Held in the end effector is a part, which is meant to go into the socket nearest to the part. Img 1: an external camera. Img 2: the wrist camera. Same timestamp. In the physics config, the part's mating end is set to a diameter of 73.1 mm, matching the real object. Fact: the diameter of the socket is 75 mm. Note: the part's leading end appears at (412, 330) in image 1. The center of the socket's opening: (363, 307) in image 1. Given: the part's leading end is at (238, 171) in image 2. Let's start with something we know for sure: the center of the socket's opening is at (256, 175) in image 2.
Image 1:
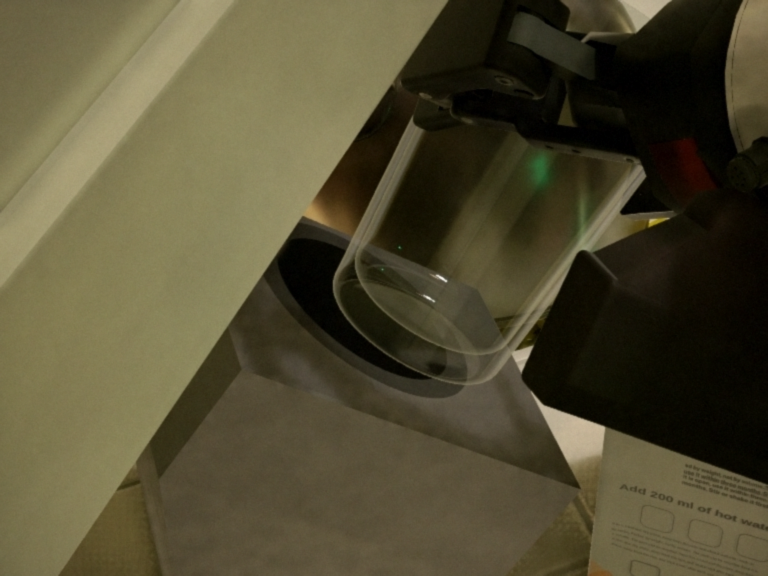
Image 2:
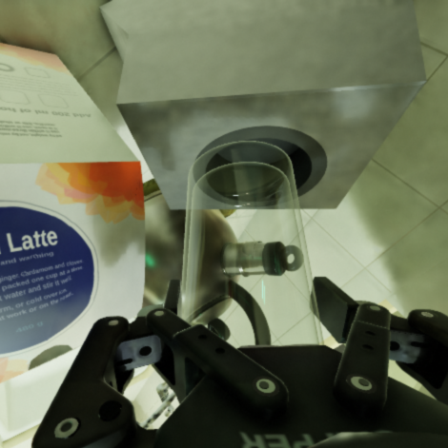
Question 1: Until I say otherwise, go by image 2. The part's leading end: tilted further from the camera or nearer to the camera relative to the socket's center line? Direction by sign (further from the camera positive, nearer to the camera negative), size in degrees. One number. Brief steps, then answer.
Leading end at (238, 171)
50 mm back along its center line: (242, 241)
If it were straight, that would be at (235, 240)
The difference has a component of 2.1 px further from the camera
At about 0.58 px/mm, that's 2.1 / 0.58 = 3.6 mm
Its back end leans asin(3.6 / 50) = 4° that way, so its leading end points nearer to the camera
=> -4
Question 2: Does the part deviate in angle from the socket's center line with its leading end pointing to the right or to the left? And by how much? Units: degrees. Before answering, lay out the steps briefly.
Leading end at (238, 171)
50 mm back along its center line: (242, 241)
If it were straight, that would be at (235, 240)
The difference has a component of 6.9 px to the right
At about 1.58 px/mm, that's 6.9 / 1.58 = 4.4 mm
Its back end leans asin(4.4 / 50) = 5° that way, so its leading end points to the left
=> 5° left
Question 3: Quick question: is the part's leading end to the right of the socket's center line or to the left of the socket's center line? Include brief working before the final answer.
Leading end at (238, 171), socket at (256, 175)
Gap along the axis ≈ 6.6 mm
Pushed straight in, it lands at (238, 163)
Its miss has a component of 18.1 px to the left
Scale that way ≈ 1.43 px/mm
Offset = 18.1 / 1.43 = 12.7 mm
=> Left
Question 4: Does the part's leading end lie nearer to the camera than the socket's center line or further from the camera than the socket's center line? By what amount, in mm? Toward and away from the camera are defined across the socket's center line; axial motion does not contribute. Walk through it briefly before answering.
Image 2: leading end at (238, 171), socket at (256, 175)
Image 1: leading end at (412, 330), socket at (363, 307)
Let g be the gap along the axis, d the offset away from image 2's camera, and s the offset to the right in image 2
s ≈ -12.7 mm
In image 2 it looks -3.3 mm out along the axis: 0.82 g + 0.57 d + 0.02 s = -3.3
In image 1 it looks 19.1 mm across the axis (right is positive): -0.59 d - 0.81 s = 19.1
Solving: g = 6.7 mm, d = -14.9 mm
=> 14.9 mm nearer
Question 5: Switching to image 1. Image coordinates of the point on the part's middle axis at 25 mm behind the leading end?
(445, 275)
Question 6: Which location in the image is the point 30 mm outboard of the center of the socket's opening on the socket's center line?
(410, 246)
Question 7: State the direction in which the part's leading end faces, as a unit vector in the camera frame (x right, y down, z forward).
[-0.47, 0.79, 0.38]
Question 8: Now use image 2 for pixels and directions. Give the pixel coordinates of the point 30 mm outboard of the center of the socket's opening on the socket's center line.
(255, 213)
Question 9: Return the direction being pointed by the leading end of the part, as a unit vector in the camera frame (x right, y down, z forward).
[-0.02, -0.98, 0.19]
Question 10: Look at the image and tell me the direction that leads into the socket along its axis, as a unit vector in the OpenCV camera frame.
[0.08, -0.97, 0.24]
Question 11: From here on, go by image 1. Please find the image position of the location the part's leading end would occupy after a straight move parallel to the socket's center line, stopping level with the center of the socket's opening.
(401, 343)
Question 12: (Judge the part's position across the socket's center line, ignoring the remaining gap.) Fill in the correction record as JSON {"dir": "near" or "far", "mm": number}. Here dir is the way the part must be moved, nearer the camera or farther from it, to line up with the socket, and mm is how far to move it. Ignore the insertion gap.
{"dir": "far", "mm": 4.2}
